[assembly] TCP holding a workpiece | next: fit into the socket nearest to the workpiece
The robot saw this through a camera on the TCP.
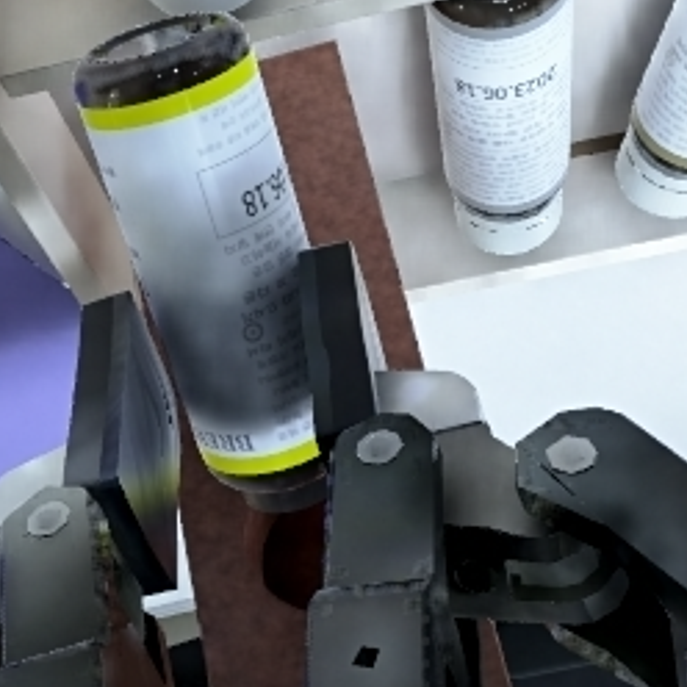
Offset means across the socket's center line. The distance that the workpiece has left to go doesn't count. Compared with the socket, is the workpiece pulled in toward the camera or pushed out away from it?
Pushed out
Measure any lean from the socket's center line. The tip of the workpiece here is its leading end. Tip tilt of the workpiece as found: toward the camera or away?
As found, the tip is tilted 36° toward the camera.
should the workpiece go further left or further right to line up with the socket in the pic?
further right
